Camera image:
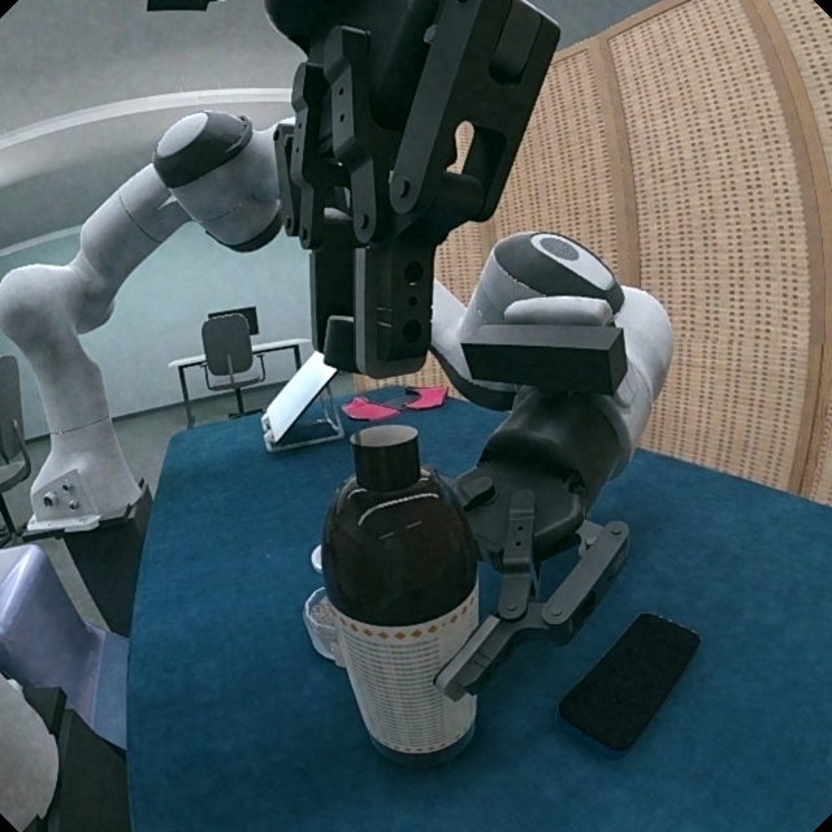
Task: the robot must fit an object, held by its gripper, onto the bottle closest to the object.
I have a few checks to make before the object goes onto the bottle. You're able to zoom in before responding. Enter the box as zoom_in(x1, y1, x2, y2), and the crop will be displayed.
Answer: zoom_in(270, 310, 450, 490)
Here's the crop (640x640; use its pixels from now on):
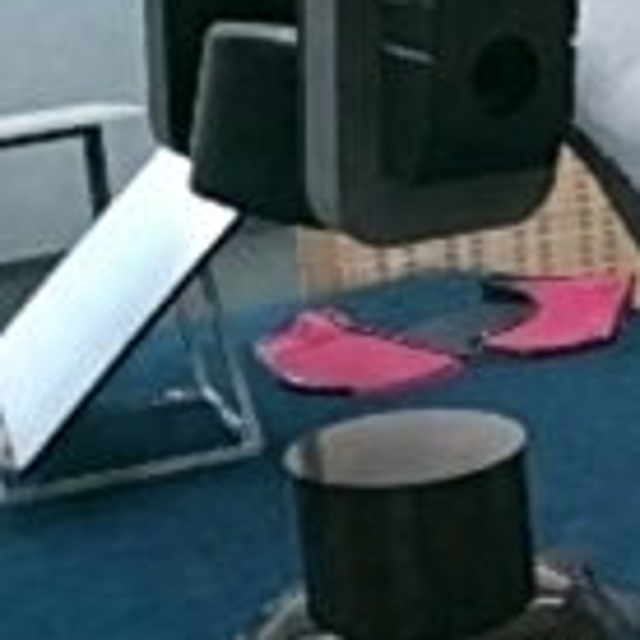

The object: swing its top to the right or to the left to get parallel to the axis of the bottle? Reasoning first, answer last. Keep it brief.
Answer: Bottom at (331, 205)
10 mm back along its center line: (347, 102)
If it were straight, that would be at (320, 101)
The difference has a component of 26.9 px to the right
At about 10.62 px/mm, that's 26.9 / 10.62 = 2.5 mm
Its top leans asin(2.5 / 10) = 14° that way, so its bottom points to the left
Answer: left

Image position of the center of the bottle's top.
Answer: (404, 443)

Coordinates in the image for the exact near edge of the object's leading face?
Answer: (330, 233)

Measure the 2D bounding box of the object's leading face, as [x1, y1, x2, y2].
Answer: [185, 175, 476, 240]

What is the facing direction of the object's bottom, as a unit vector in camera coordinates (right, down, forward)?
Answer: [-0.17, 0.95, 0.27]

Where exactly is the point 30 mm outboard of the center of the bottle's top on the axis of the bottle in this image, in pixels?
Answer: (371, 145)

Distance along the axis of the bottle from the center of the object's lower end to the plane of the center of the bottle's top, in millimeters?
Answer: 24.7 mm

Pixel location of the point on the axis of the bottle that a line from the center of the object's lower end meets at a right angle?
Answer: (377, 199)

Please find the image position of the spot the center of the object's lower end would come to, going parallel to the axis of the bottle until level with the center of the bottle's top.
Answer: (361, 449)

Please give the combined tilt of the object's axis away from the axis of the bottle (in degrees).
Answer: 15
